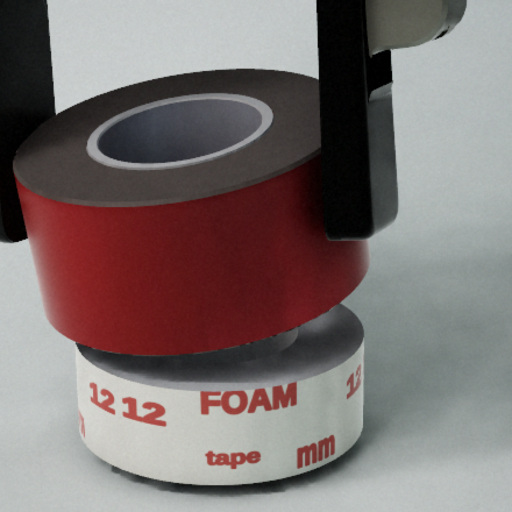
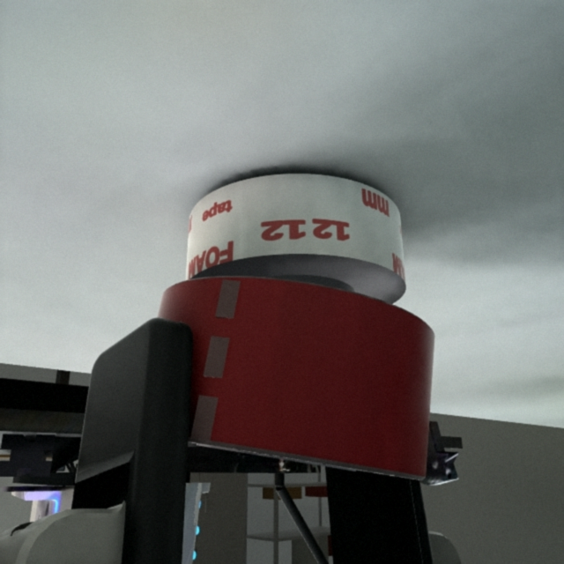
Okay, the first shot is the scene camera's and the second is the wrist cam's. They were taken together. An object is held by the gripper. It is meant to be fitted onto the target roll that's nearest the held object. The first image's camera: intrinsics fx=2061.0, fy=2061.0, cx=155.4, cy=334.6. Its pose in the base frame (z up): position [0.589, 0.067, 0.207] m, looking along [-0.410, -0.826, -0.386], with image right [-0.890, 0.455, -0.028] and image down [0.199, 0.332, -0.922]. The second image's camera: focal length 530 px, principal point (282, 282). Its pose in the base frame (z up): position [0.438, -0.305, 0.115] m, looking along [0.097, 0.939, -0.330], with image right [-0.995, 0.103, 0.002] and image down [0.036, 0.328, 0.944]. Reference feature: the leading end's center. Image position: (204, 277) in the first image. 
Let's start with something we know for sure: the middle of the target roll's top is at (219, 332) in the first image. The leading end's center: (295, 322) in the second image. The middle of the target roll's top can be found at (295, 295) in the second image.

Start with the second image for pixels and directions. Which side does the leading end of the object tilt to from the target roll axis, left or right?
right
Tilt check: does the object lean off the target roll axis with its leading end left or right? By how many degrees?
9.1° right
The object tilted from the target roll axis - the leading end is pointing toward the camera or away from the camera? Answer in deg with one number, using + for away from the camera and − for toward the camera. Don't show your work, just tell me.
-0.5
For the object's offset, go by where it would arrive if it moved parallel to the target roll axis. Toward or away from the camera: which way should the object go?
Away from the camera
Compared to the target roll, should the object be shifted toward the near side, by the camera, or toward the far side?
Toward the far side, 5.4 mm.
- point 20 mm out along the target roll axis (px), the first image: (217, 213)
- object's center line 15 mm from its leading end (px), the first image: (189, 191)
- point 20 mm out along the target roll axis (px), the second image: (296, 390)
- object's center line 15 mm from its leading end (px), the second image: (283, 399)
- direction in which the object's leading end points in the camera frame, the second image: [0.15, -0.94, 0.31]
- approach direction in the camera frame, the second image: [0.00, -0.94, 0.33]
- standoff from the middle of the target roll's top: 0.74 cm
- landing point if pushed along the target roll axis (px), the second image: (295, 286)
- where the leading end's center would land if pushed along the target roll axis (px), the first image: (205, 320)
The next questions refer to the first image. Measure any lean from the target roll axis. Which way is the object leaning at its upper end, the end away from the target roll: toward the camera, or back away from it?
Toward the camera
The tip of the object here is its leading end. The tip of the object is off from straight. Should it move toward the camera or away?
toward
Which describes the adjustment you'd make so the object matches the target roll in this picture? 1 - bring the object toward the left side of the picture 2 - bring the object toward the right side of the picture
2
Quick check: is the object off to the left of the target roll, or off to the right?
It's off to the left.
